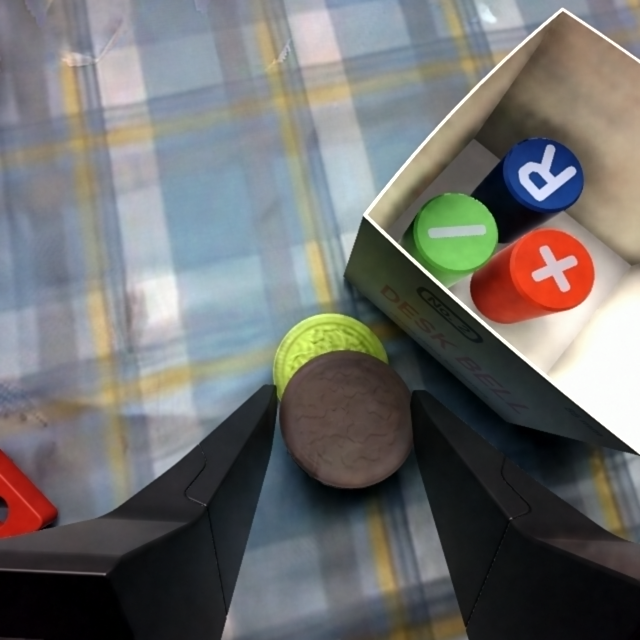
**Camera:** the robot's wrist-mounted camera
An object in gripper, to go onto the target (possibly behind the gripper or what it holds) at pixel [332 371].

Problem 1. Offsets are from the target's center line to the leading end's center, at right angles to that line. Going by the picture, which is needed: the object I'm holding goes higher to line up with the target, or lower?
higher
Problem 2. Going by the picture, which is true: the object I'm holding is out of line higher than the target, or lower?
lower
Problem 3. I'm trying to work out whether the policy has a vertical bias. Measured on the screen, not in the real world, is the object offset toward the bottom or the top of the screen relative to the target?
Bottom
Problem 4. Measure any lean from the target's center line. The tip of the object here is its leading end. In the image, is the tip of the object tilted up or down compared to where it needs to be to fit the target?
down
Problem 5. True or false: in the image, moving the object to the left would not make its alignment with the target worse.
True
